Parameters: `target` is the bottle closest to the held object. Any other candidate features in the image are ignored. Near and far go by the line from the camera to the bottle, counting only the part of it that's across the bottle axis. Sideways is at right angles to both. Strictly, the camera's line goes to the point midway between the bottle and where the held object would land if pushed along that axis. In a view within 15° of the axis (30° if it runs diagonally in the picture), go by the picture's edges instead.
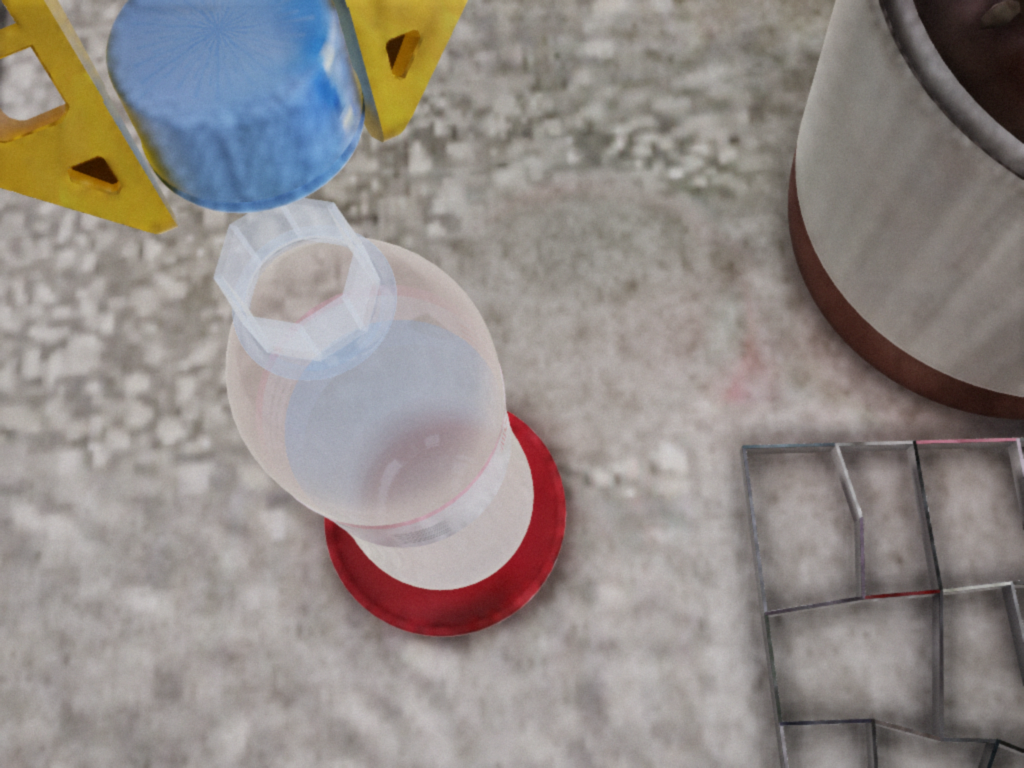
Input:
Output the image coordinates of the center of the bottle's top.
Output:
[288, 260]

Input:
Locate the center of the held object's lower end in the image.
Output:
[256, 125]

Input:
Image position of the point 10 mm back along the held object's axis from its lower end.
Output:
[237, 77]

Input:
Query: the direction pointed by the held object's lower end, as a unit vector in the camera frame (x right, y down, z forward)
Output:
[0.06, 0.46, 0.89]

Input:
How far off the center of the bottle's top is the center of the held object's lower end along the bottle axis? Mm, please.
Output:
35.0 mm

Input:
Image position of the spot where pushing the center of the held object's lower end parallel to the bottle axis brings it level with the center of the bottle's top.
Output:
[315, 230]

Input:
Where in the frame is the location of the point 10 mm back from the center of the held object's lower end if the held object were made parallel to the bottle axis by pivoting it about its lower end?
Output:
[235, 87]

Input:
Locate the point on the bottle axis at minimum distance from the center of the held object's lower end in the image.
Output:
[223, 160]

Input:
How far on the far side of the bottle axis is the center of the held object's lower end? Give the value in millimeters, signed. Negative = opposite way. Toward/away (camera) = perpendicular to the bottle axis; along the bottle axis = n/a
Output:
+2.5

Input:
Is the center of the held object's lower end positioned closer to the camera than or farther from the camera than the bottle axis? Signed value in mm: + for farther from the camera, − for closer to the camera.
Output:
+2.5

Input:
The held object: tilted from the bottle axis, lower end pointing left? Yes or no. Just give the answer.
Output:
yes

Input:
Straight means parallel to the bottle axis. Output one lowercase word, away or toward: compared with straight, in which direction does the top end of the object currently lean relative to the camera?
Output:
away

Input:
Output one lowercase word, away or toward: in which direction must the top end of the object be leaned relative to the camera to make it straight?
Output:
toward

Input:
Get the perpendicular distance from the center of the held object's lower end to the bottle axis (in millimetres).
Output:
7.2
